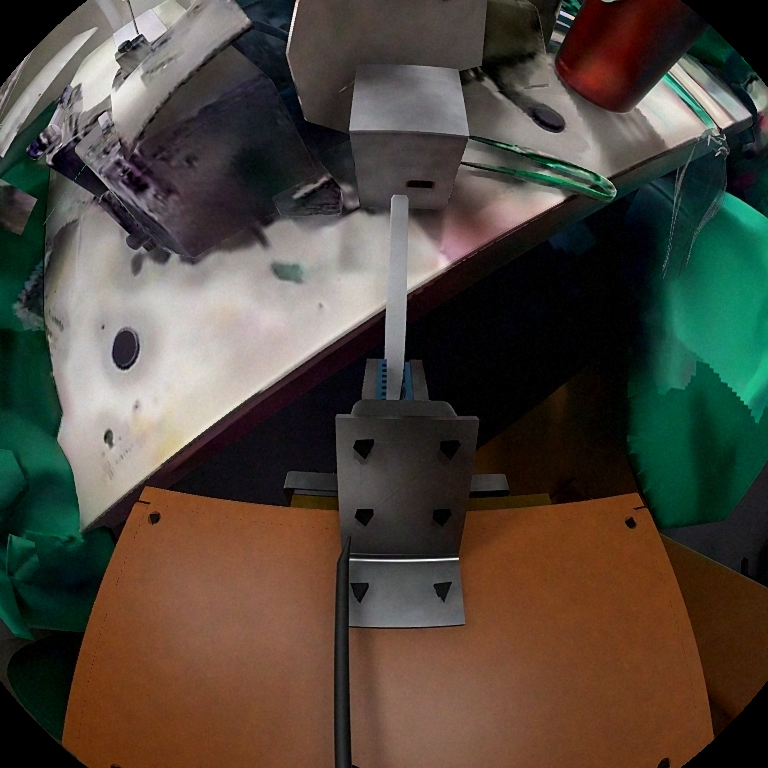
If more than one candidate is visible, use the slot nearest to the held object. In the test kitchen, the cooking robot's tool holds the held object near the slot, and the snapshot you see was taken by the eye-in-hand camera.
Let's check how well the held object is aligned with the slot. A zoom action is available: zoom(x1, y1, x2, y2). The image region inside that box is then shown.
zoom(340, 170, 440, 270)
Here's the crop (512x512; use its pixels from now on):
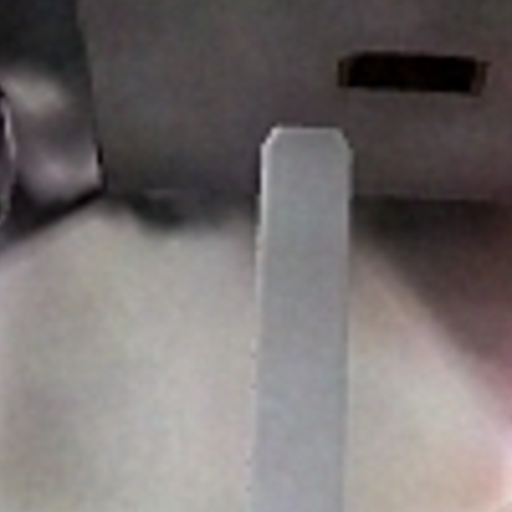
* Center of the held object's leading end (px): (306, 130)
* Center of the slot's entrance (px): (412, 72)
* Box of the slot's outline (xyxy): [348, 54, 475, 92]
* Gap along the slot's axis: 8.7 mm
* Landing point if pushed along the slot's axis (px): (307, 56)

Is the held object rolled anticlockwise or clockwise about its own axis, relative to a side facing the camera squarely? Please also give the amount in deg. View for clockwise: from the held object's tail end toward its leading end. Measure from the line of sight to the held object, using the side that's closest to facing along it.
Clockwise, 2.5°

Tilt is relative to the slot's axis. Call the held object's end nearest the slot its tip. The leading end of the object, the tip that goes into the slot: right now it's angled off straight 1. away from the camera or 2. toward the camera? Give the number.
2

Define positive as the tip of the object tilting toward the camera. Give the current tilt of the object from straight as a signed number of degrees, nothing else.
16.4

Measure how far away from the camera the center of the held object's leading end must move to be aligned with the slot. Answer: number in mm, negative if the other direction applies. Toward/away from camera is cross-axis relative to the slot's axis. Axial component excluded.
2.7
